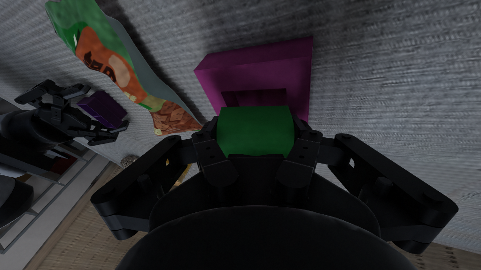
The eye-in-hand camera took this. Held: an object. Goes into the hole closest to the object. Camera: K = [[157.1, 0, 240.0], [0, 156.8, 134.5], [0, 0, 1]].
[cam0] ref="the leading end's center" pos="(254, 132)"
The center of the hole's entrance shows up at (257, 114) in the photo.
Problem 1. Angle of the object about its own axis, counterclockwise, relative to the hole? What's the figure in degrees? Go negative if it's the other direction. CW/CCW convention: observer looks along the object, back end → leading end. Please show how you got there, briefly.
Across its leading end, its midline runs from (225, 132) to (284, 131)
Matched to the hole, that would run from (226, 136) to (284, 127)
So it's rolled about 11° clockwise
=> -11
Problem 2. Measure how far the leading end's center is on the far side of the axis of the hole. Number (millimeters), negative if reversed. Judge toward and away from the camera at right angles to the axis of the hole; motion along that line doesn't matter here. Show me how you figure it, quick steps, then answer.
Leading end at (254, 132), hole at (257, 114)
Gap along the axis ≈ 16.9 mm
Pushed straight in, it lands at (257, 120)
Its miss has a component of 5.1 px away from the camera
Scale that way ≈ 0.6 px/mm
Offset = 5.1 / 0.6 = 8.5 mm
=> +8.5
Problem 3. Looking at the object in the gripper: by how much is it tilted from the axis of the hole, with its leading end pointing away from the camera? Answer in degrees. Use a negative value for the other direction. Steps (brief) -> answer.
Leading end at (254, 132)
30 mm back along its center line: (254, 152)
If it were straight, that would be at (246, 155)
The difference has a component of 4.0 px toward the camera
At about 0.5 px/mm, that's 4.0 / 0.5 = 8.0 mm
Its back end leans asin(8.0 / 30) = 15° that way, so its leading end points away from the camera
=> +15
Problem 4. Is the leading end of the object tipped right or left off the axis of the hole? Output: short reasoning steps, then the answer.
Leading end at (254, 132)
30 mm back along its center line: (254, 152)
If it were straight, that would be at (246, 155)
The difference has a component of 6.4 px right
At about 1.06 px/mm, that's 6.4 / 1.06 = 6.0 mm
Its back end leans asin(6.0 / 30) = 12° that way, so its leading end points left
=> Left
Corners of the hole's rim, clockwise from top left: (220, 91), (286, 88), (289, 135), (238, 132)
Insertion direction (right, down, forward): [0.29, -0.78, 0.55]
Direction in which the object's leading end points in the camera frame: [0.05, -0.65, 0.76]
